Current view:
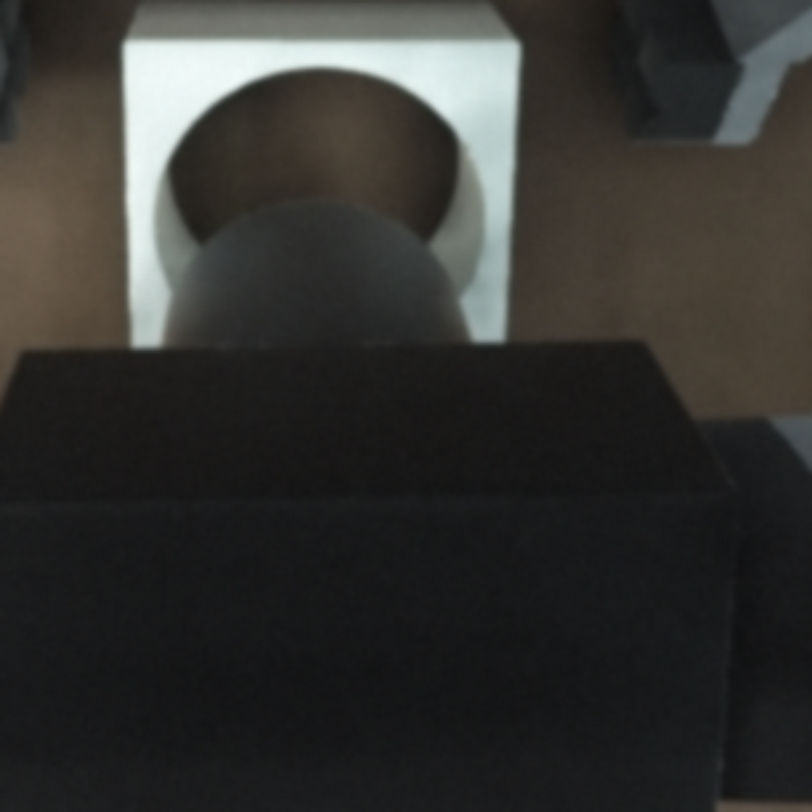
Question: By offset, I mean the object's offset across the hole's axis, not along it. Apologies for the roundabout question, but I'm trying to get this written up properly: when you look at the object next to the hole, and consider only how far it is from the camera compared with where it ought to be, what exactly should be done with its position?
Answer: Move it closer to the camera
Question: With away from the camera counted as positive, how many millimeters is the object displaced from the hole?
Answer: 11.0 mm
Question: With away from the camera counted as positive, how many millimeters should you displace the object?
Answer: -11.0 mm
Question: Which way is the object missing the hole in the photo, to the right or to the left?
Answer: It's missing it to the left.
